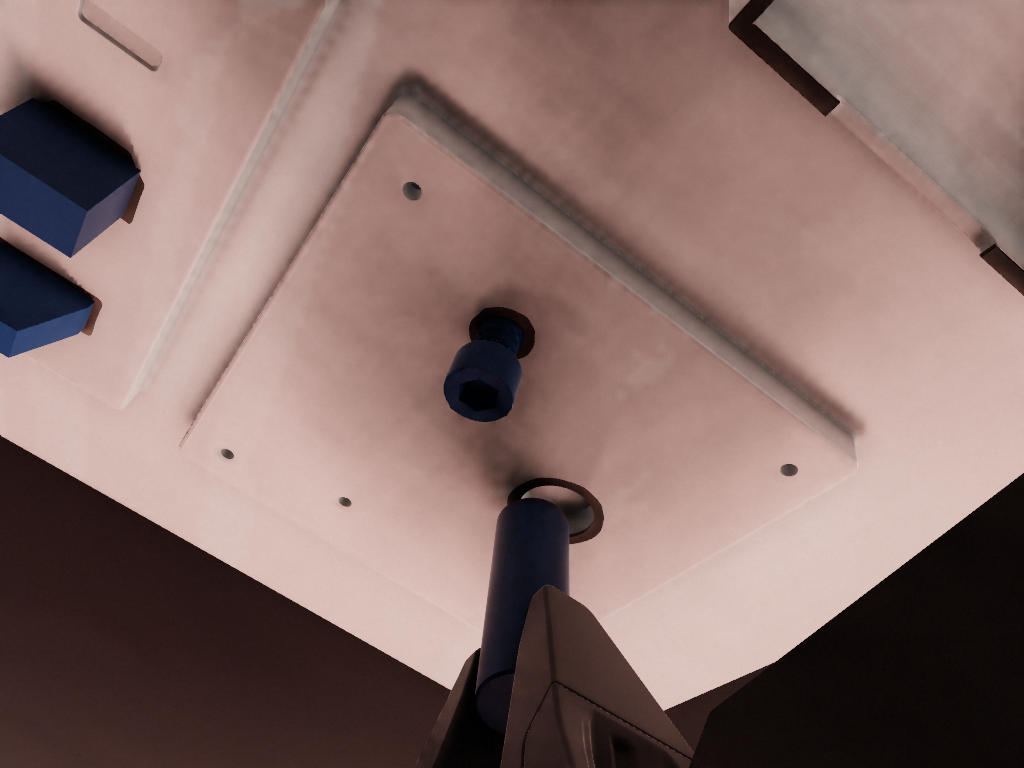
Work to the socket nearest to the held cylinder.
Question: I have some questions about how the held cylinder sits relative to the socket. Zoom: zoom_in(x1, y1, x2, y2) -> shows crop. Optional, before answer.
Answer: zoom_in(430, 470, 680, 720)
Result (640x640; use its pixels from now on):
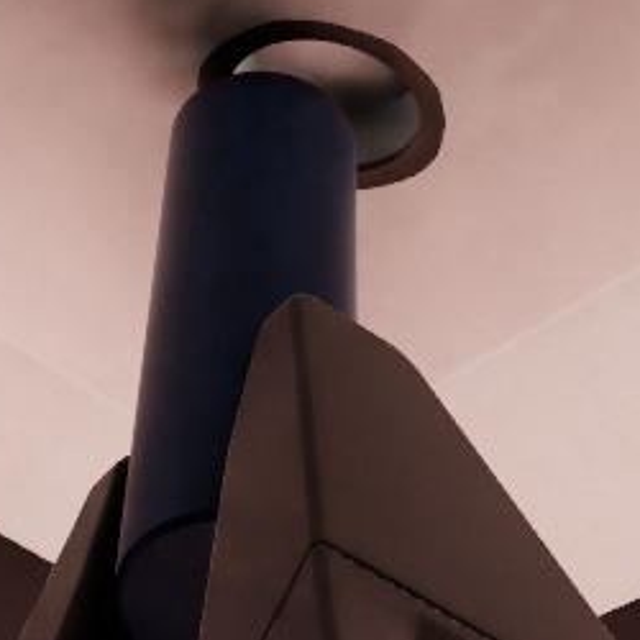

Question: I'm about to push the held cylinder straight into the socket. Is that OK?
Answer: Not yet. Swing the held cylinder's back end 7° left and 14° farther from the camera, pivoting on its leading end. Shift the held cylinder 4 mm right. Then slide it straight in.
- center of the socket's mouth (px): (323, 108)
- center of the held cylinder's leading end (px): (262, 144)
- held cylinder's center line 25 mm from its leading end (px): (251, 346)
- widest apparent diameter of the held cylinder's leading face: 185 px
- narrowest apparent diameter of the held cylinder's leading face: 150 px
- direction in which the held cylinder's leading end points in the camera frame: [0.06, -0.45, 0.89]
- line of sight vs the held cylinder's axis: 37°
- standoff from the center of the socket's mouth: 5 mm
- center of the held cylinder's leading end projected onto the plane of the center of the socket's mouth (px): (274, 98)
